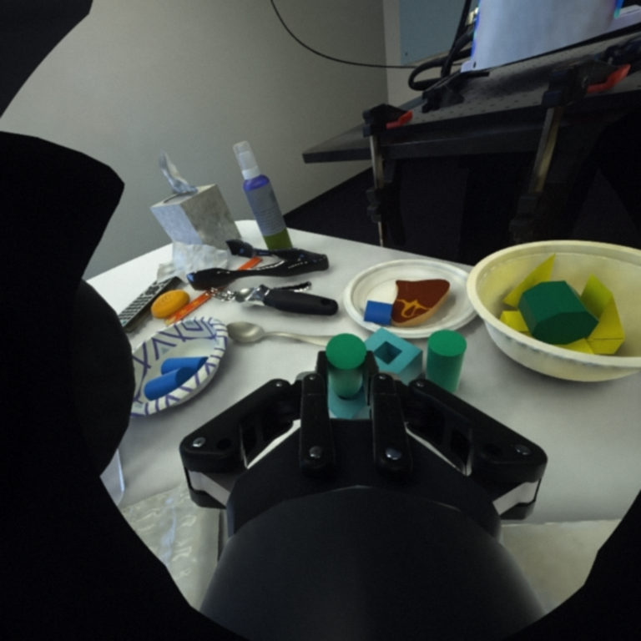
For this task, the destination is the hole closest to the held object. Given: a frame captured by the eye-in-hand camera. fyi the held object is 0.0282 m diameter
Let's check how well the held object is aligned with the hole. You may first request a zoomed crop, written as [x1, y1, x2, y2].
[280, 300, 400, 420]
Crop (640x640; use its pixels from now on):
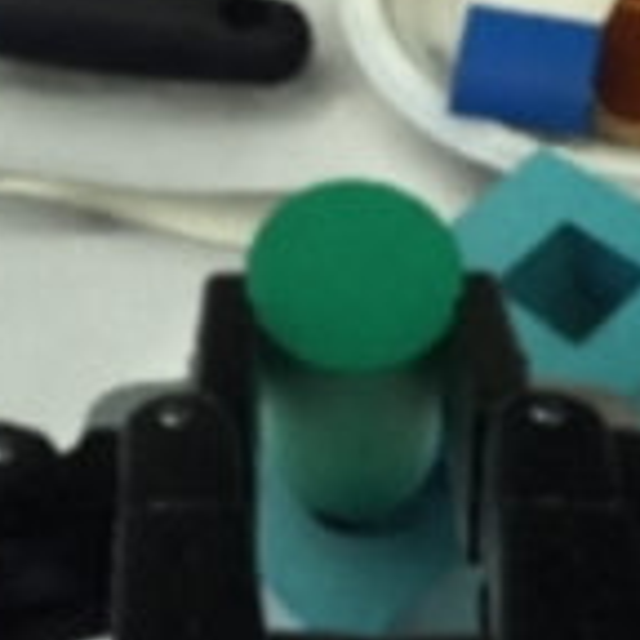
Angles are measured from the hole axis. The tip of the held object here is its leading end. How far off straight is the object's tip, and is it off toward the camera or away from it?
14.8°, away from the camera
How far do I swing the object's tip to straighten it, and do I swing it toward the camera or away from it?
14.8°, toward the camera
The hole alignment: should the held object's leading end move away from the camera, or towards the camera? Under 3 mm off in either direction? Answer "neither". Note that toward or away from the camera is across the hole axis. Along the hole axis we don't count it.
neither
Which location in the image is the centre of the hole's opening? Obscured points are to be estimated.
(373,457)
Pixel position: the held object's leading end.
(348,434)
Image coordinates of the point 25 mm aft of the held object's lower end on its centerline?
(350,373)
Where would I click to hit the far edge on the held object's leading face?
(326,356)
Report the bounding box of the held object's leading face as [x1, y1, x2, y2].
[263, 354, 435, 519]
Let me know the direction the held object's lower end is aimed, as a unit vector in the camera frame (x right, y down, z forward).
[0.07, 0.56, 0.83]
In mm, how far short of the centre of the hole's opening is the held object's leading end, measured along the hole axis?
6.8 mm
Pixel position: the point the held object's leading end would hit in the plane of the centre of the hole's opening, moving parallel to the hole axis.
(356,456)
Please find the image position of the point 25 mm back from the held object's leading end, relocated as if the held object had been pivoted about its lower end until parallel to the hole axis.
(318,343)
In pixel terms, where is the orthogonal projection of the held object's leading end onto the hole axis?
(366,434)
